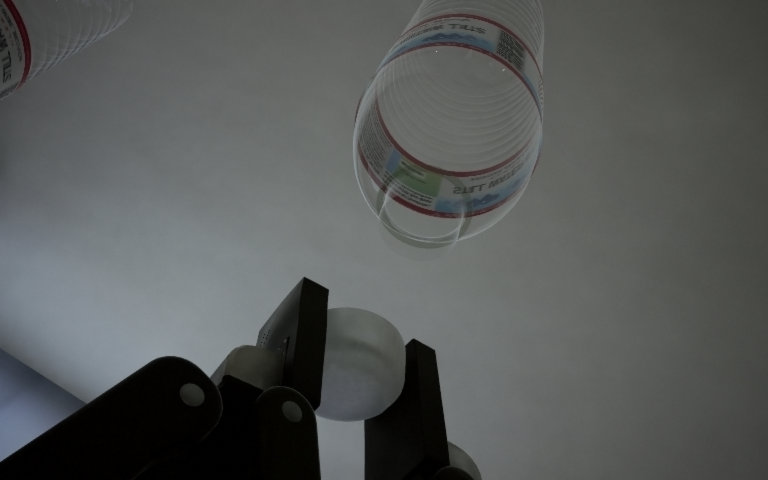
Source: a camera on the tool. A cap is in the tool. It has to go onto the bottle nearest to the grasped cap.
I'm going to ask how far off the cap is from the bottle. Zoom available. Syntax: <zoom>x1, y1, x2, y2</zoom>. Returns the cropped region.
<zoom>200, 80, 550, 430</zoom>
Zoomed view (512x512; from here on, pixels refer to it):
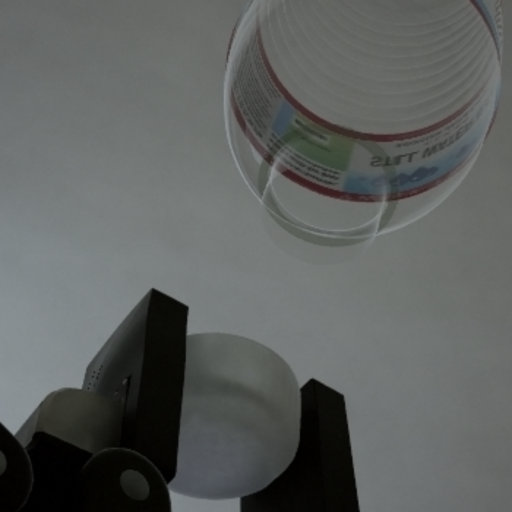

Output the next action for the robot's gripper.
Swing the cap's tail end 11° to the left and 3° further from the camera, pivoting on its leading end. Shift the cap 7.2 mm to the right and 16.8 mm nearer to the camera. Then push it straight on.

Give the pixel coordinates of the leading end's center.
(215, 394)

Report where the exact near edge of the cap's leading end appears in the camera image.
(234, 332)

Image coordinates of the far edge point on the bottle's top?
(302, 261)

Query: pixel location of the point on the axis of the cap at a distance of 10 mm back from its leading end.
(212, 439)

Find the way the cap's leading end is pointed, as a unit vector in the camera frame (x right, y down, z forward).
[0.01, -0.57, 0.82]

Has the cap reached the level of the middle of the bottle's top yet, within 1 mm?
no

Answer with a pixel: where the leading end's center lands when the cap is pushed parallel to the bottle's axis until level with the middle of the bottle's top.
(260, 270)

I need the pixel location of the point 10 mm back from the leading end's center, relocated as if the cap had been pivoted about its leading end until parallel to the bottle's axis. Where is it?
(200, 438)

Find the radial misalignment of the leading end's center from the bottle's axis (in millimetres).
18.2 mm
